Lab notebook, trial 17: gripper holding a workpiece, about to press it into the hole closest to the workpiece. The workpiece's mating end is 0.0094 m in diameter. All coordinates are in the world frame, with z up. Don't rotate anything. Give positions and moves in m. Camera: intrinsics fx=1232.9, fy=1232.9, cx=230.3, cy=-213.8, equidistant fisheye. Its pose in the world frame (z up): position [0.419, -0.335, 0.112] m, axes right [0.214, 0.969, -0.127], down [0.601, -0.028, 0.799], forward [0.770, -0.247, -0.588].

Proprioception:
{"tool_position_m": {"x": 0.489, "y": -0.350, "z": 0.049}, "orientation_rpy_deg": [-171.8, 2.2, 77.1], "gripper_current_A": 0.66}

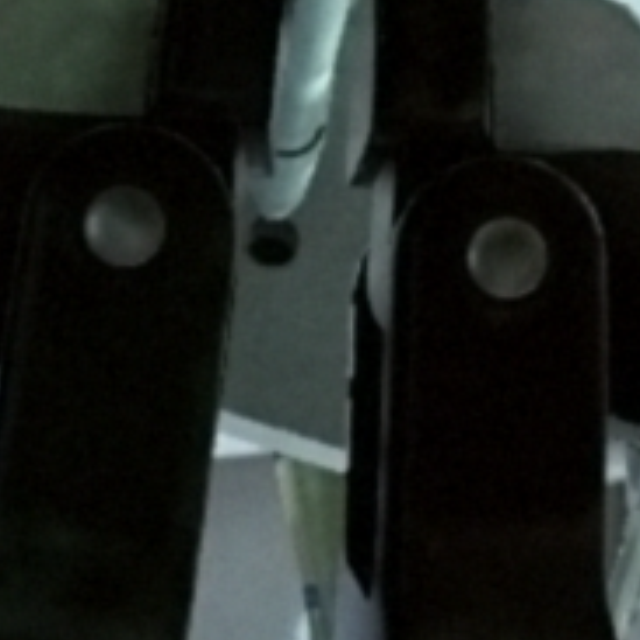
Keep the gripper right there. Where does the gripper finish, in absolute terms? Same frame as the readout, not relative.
{"x": 0.489, "y": -0.350, "z": 0.049}
